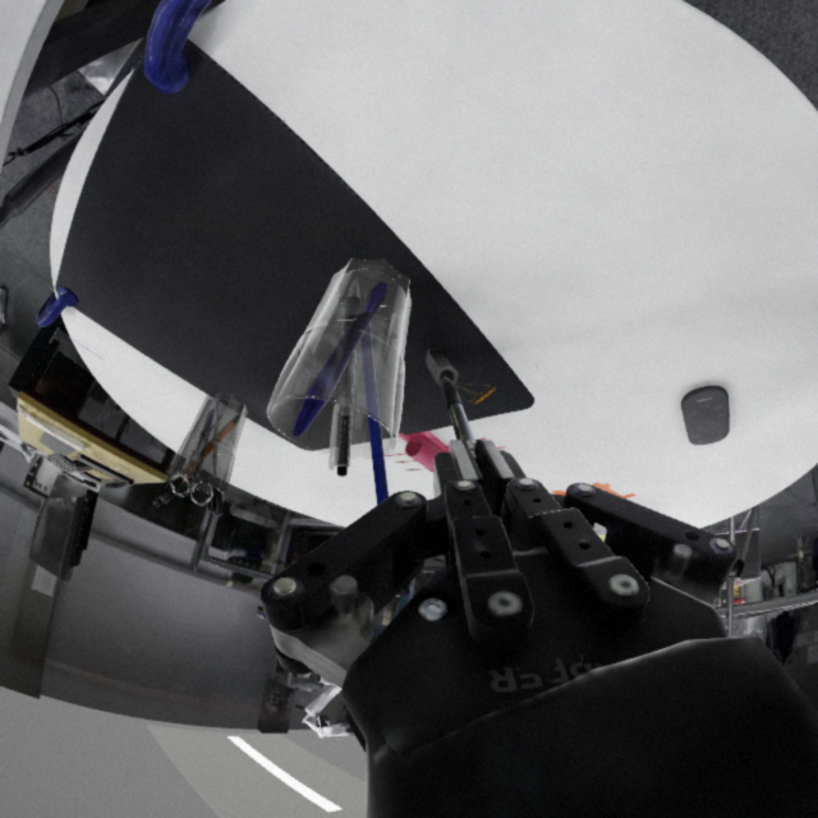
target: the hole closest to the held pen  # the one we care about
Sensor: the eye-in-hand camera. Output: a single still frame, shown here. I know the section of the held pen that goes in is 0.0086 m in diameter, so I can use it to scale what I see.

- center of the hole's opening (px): (446, 376)
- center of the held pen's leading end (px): (444, 377)
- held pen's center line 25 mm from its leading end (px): (448, 387)
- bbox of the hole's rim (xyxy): [439, 369, 454, 384]
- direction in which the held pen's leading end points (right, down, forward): [0.00, -0.33, 0.95]
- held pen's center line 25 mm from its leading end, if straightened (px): (451, 387)
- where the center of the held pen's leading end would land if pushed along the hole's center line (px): (443, 375)
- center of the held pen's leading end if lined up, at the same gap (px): (448, 378)
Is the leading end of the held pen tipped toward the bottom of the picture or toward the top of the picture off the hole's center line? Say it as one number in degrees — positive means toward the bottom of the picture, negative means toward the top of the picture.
-0.3
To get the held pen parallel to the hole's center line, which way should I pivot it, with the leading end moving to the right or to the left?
left
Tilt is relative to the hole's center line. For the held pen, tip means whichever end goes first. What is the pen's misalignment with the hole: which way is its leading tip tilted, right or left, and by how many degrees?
Right, 3.9 degrees
